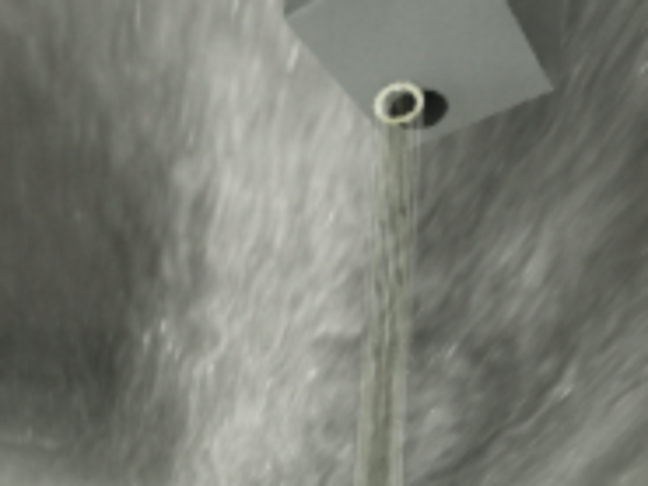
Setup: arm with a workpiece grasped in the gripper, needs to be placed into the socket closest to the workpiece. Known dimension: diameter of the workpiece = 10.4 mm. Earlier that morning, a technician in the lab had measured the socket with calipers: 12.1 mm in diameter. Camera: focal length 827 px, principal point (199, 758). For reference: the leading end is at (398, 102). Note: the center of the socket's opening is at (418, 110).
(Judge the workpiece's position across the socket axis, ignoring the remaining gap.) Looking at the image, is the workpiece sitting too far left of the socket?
Yes
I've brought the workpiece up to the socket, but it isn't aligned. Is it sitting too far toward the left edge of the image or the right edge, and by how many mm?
The left edge, 4.3 mm
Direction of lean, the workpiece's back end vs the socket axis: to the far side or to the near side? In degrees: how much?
near side, 7 degrees
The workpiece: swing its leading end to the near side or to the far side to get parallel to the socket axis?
near side
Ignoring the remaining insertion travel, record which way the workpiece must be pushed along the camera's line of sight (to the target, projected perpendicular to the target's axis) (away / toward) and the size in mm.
Away, 3.8 mm
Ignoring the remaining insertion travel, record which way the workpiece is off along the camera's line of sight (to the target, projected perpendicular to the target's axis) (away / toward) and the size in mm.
Toward, 3.8 mm
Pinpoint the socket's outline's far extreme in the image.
(416, 129)
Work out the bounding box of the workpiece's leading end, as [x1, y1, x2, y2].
[373, 81, 424, 122]
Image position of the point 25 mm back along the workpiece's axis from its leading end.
(392, 216)
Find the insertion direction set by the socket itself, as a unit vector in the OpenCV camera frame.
[0.06, -1.00, -0.07]
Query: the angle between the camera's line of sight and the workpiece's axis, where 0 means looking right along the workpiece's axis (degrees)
49 degrees
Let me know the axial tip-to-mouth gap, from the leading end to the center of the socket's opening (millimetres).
0.8 mm
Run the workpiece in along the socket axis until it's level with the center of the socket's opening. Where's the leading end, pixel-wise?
(398, 98)
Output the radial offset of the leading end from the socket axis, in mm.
5.8 mm
